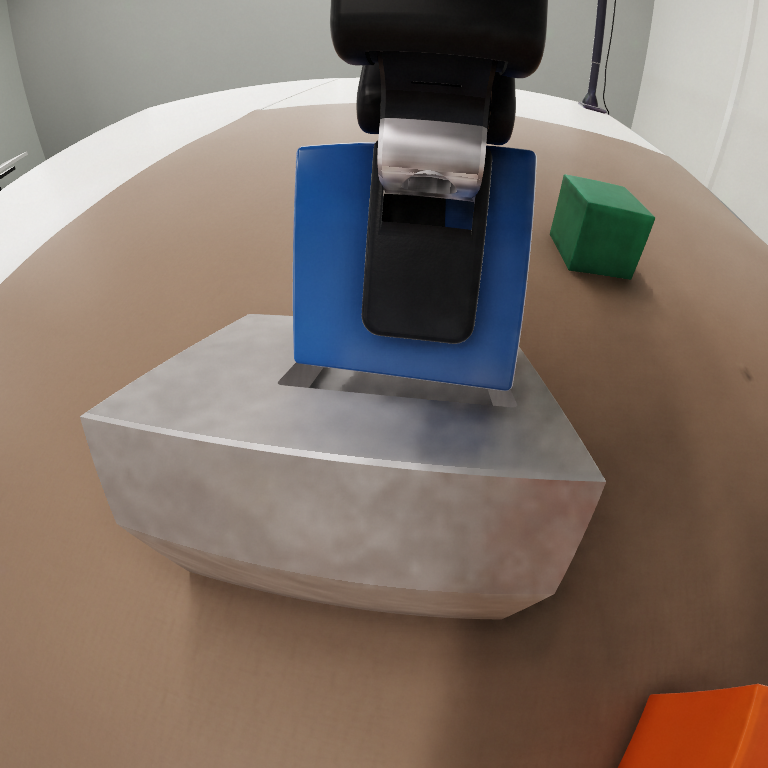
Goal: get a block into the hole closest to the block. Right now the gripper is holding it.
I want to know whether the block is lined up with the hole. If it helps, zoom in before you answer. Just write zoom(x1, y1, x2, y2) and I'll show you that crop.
zoom(150, 200, 610, 660)
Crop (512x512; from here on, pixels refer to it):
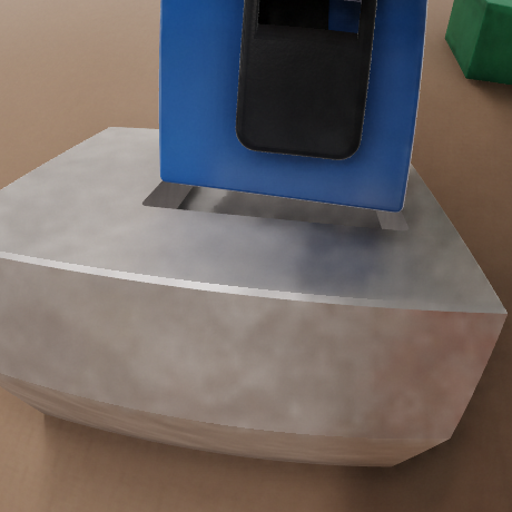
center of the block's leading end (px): [296, 165]
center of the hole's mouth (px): [281, 174]
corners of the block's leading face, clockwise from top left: [157, 183], [231, 136], [393, 154], [402, 216]
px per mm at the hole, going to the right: 4.1
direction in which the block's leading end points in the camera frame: [-0.05, 0.93, 0.36]
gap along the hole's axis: 2.7 mm
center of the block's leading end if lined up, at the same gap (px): [282, 163]
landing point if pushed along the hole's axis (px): [295, 176]
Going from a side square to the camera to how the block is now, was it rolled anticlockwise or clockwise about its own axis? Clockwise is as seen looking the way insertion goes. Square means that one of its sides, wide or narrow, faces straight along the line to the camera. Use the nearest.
clockwise
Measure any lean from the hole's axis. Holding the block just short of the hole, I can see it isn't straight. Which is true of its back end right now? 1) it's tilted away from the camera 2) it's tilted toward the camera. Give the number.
1
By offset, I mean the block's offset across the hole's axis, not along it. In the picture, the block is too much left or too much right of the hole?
Too much right
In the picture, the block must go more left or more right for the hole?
More left
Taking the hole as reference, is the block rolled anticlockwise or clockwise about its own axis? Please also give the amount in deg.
8° clockwise
